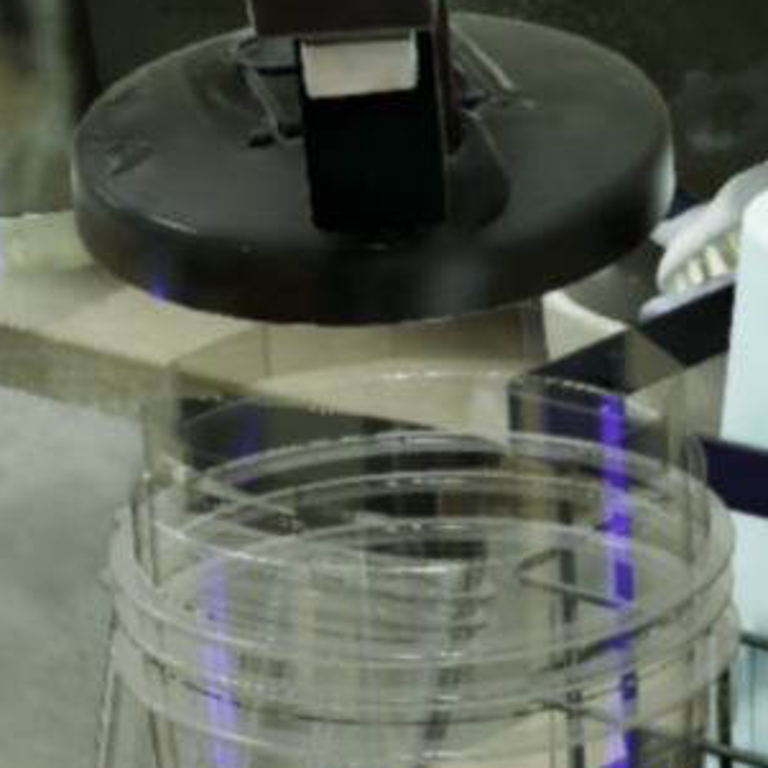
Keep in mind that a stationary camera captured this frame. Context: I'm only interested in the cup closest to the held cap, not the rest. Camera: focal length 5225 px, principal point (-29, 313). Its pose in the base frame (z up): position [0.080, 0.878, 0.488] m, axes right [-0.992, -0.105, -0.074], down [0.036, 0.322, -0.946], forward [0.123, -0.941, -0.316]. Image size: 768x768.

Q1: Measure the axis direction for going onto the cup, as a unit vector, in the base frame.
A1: [0.00, 0.00, -1.00]
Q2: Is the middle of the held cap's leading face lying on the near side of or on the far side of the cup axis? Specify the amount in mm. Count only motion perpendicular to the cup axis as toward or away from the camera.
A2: Far side, 5 mm
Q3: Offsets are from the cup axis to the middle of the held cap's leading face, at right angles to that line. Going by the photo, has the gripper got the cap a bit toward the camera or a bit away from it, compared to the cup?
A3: A bit away from the camera, 5 mm.
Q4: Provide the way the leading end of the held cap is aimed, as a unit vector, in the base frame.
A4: [0.00, -0.12, -0.99]
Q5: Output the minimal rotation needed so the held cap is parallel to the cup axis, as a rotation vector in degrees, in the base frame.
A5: [7, 0, 0]
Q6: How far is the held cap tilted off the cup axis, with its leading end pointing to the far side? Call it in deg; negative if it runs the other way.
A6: 7
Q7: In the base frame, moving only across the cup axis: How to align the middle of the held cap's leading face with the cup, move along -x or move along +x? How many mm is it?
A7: -x, 5 mm
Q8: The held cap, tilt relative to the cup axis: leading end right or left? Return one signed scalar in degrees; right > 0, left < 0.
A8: 0
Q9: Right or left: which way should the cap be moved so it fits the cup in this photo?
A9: right
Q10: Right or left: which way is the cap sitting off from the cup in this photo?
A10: left
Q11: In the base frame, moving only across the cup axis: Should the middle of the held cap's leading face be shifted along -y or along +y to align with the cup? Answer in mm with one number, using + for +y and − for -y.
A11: 5
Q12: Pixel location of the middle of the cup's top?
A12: (412, 387)
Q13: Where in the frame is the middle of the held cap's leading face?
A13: (372, 196)
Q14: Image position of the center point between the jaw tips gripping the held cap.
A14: (386, 173)
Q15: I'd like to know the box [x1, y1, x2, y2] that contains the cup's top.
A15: [144, 301, 683, 481]
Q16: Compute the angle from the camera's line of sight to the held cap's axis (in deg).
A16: 66 degrees
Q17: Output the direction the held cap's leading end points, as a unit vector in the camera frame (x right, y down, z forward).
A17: [0.09, 0.90, 0.43]
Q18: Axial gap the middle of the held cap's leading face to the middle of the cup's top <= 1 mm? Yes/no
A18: No
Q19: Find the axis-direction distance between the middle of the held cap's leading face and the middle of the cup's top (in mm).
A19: 31 mm
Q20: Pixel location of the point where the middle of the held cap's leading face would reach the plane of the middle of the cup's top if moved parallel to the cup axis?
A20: (381, 377)
